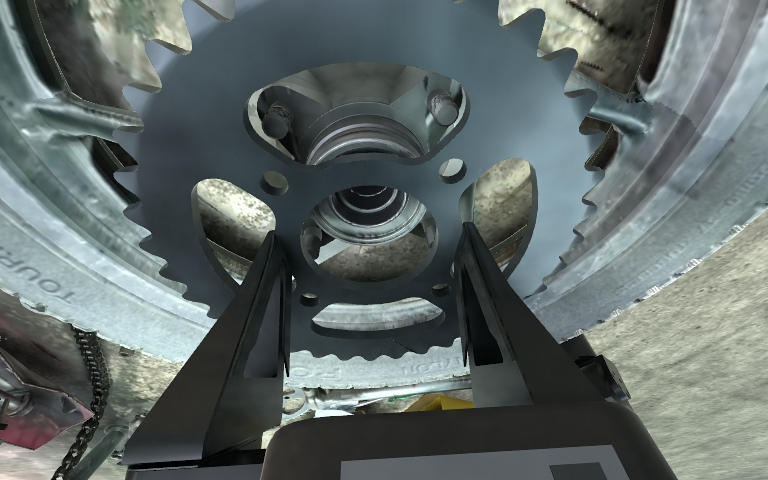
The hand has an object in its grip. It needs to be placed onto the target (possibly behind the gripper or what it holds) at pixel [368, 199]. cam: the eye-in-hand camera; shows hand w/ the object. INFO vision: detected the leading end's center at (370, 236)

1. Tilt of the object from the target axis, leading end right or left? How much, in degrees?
0.6° right
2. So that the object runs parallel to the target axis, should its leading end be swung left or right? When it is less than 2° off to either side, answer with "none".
none
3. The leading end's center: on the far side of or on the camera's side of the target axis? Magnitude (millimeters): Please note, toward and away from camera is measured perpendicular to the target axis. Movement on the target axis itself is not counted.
14.4 mm to the far side
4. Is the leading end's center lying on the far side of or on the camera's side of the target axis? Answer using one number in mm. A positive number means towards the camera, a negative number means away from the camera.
-14.4
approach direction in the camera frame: [-0.06, -0.64, 0.76]
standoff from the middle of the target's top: 8.6 mm
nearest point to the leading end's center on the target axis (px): (368, 210)
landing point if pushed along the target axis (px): (369, 225)
